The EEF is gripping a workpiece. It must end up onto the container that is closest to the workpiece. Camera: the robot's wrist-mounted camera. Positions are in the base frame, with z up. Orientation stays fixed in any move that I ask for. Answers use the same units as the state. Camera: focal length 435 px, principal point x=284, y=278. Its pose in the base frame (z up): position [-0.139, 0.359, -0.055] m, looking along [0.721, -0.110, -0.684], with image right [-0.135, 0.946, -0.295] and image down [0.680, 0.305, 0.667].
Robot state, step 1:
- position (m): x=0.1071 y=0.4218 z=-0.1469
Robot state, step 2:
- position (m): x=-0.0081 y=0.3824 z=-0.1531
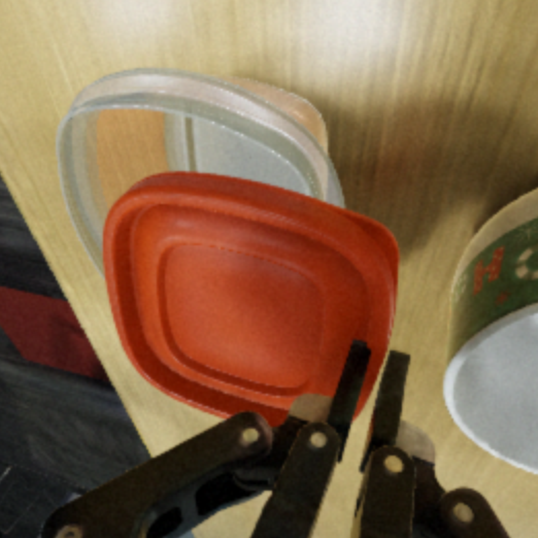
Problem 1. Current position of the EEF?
x=-0.0081 y=0.3824 z=-0.1531
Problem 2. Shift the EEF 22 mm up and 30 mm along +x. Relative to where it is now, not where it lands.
x=0.0300 y=0.0000 z=0.0220
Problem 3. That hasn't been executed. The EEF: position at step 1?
x=0.1071 y=0.4218 z=-0.1469
